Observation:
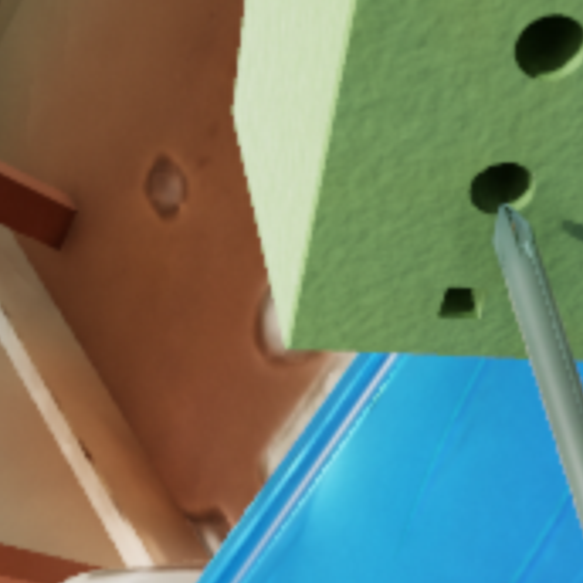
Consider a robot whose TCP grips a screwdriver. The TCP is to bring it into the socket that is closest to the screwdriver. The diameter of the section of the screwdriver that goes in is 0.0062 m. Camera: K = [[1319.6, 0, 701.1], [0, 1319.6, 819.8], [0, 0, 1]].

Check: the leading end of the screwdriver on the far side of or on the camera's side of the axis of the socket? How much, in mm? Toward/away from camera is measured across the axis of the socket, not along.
Far side, 0.2 mm

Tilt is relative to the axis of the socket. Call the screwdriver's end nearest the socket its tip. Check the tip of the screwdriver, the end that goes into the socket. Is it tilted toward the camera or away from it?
Toward the camera

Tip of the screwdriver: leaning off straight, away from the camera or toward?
Toward

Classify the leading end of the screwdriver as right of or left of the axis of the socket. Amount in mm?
Left, 0.5 mm

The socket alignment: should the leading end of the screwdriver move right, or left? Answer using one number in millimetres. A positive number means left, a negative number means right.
-0.5
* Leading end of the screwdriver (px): (503, 206)
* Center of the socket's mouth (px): (502, 189)
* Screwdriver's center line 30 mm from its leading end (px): (561, 386)
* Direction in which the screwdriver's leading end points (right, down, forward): [-0.30, -0.94, 0.18]
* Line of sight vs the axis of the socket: 47.6 degrees
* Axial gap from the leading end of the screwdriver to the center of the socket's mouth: 2.7 mm
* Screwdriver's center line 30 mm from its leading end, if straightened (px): (552, 376)
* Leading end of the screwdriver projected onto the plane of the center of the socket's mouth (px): (499, 191)
